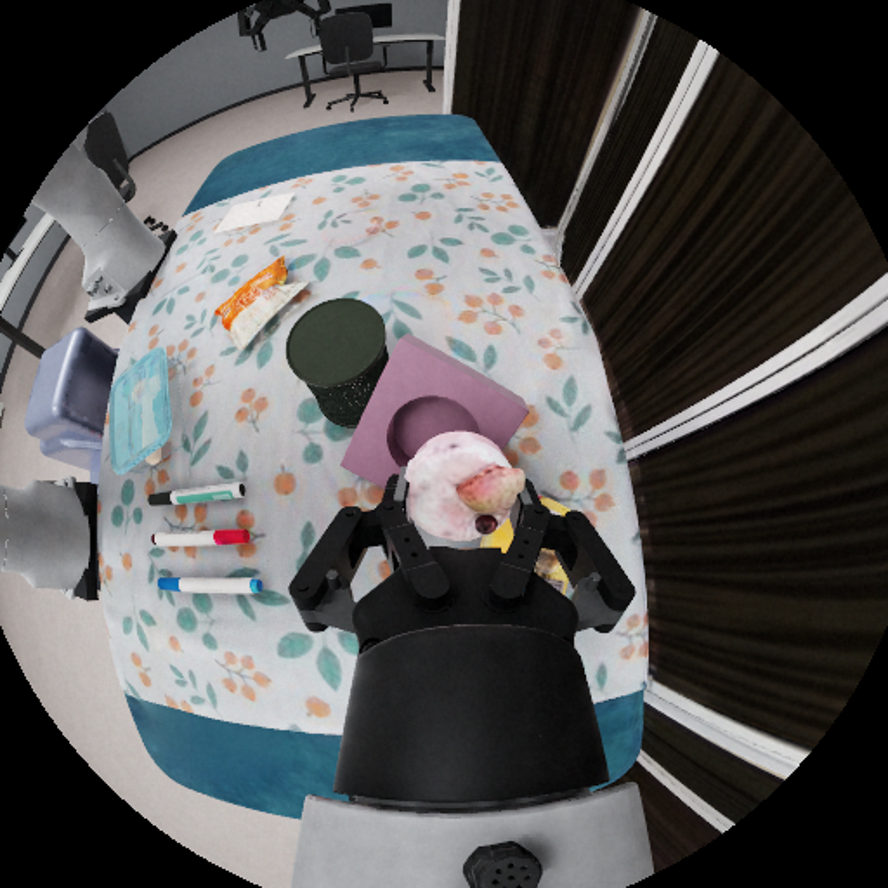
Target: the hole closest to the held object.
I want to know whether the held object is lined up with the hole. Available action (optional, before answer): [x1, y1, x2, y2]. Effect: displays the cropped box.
[310, 270, 600, 560]
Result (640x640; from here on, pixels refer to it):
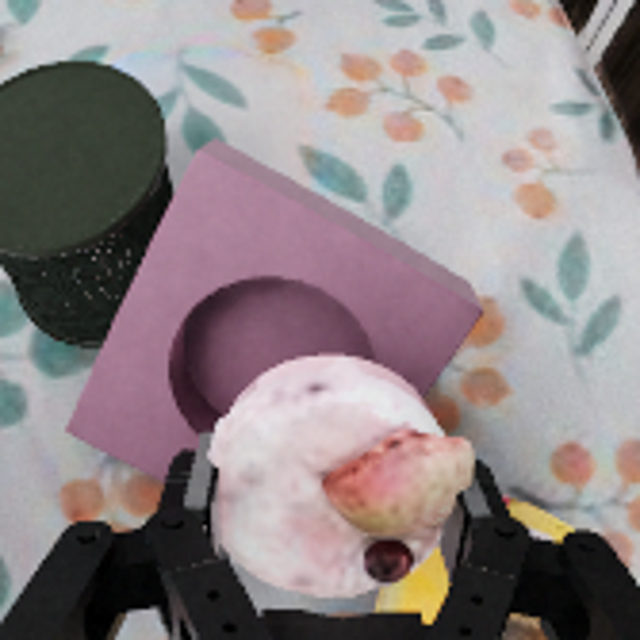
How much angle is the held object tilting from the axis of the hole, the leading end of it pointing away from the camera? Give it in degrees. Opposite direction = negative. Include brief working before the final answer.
If it were straight, the held object would be seen about 31° from end-on
It's seen about 33° from end-on
Its back end leans 33 - 31 = 2° away from the camera, so its leading end points towards the camera
So: -2
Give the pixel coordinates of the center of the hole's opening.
[271, 377]
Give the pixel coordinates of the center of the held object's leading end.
[330, 449]
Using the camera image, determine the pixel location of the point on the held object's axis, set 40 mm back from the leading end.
[328, 539]
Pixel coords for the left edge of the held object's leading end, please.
[223, 437]
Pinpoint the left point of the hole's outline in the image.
[168, 365]
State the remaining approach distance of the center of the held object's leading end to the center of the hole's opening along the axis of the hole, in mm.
Can't tell exactly from this far: about 29 to 54 mm. A closer look would help.
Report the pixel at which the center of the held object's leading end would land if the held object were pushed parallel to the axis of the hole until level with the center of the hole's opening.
[332, 395]
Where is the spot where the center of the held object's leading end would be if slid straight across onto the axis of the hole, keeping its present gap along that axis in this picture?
[260, 430]
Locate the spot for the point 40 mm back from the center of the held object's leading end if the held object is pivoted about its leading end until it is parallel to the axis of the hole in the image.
[326, 534]
